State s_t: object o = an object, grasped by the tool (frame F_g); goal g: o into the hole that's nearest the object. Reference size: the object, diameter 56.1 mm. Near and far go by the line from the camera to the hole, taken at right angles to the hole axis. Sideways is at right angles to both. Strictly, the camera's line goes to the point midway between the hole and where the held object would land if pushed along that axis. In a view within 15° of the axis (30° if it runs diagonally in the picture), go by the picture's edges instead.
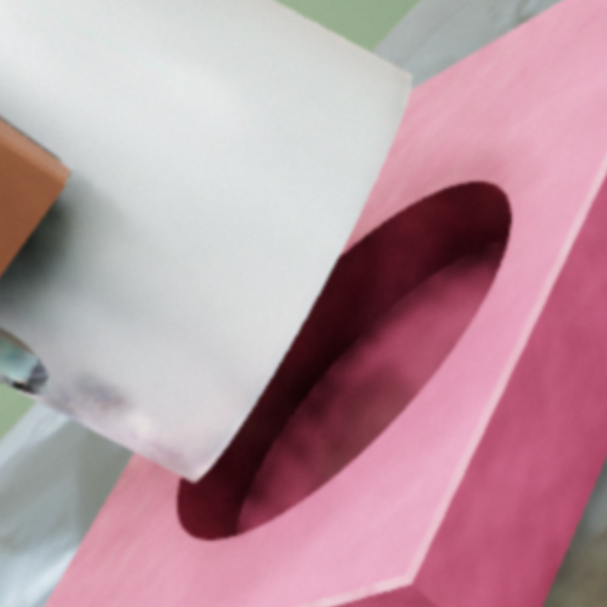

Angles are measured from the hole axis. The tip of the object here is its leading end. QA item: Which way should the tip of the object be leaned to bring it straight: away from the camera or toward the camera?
The tip should be leaned 11° away from the camera.
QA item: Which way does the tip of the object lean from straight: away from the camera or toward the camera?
The tip leans 11° toward the camera.
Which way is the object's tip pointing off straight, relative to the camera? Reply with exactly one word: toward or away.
toward
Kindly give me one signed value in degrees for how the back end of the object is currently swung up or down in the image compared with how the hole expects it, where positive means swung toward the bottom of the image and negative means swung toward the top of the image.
+14°
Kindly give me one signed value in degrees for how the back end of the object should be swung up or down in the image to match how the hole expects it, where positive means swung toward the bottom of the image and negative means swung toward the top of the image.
-14°
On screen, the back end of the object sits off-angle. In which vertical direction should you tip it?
Up
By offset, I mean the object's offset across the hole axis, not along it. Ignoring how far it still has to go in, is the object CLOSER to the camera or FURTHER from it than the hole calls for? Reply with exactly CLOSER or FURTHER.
FURTHER
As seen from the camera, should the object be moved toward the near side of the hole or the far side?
near
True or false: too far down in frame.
False
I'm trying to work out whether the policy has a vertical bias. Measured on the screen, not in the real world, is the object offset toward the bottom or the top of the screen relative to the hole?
Top
